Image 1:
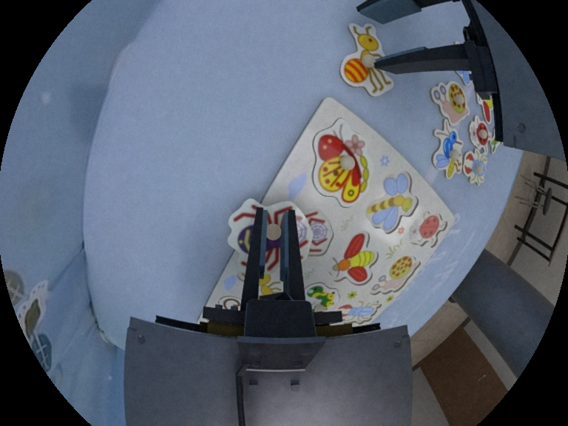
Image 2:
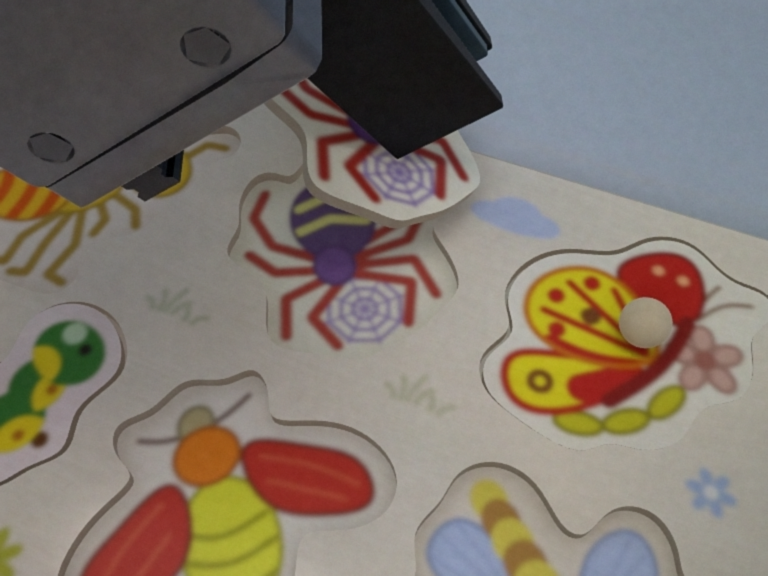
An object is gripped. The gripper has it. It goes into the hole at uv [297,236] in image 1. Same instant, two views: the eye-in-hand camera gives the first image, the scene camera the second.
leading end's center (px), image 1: [269, 236]
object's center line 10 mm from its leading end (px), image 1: [269, 237]
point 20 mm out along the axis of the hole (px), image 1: [300, 247]
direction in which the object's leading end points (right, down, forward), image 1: [-0.10, 0.03, 0.99]
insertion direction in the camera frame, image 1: [-0.08, -0.36, 0.93]
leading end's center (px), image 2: [374, 122]
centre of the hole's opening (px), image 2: [347, 242]
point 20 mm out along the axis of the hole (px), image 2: [344, 194]
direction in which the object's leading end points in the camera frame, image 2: [-0.39, 0.51, 0.76]
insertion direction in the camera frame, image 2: [0.00, 0.53, 0.85]
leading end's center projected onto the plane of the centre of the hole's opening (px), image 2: [374, 167]
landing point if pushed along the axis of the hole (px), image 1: [269, 226]

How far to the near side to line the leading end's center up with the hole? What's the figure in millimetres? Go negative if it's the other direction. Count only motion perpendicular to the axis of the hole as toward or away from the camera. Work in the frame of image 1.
-14.3

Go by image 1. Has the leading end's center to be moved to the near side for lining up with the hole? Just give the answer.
no

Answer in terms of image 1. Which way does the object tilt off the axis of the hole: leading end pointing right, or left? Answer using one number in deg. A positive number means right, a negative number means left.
-5

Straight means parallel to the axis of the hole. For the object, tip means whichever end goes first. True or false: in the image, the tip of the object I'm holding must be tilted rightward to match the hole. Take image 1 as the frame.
True

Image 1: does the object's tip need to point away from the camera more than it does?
no

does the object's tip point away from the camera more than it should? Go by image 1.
yes

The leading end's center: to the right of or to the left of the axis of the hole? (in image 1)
left

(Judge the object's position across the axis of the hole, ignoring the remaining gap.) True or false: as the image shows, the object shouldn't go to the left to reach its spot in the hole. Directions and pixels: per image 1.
True
